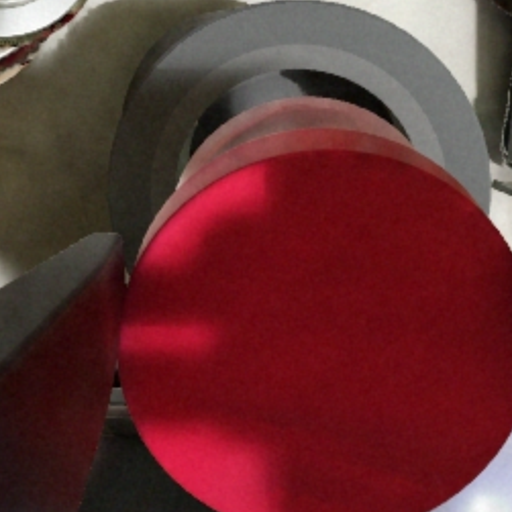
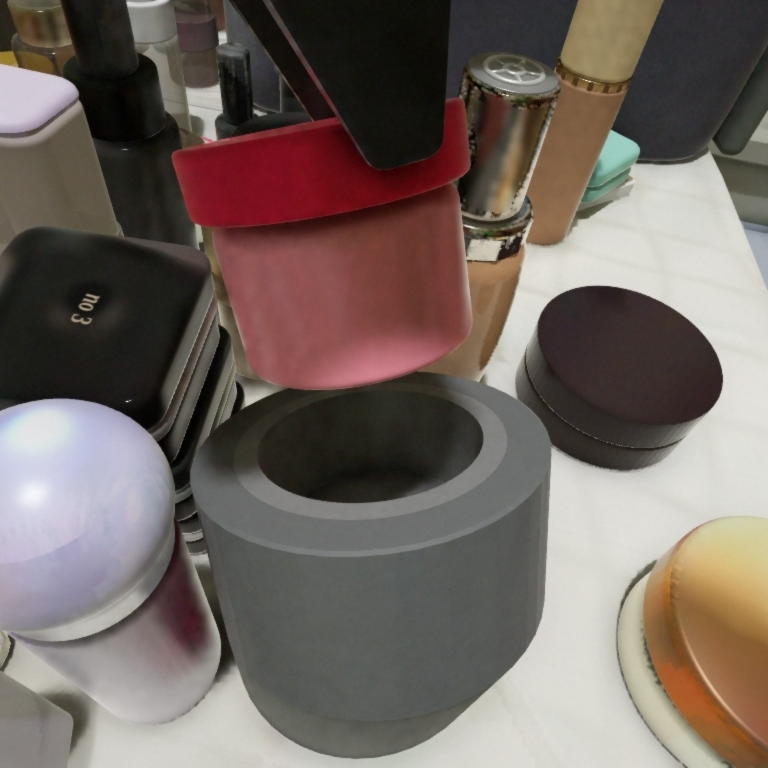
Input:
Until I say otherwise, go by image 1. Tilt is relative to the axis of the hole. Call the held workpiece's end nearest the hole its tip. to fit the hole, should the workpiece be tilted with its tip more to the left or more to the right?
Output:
right

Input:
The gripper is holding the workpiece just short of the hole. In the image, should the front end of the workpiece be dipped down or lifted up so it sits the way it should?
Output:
down

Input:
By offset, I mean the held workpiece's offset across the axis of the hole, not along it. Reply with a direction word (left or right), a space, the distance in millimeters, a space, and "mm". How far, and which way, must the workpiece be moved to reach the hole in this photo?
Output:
left 0.7 mm
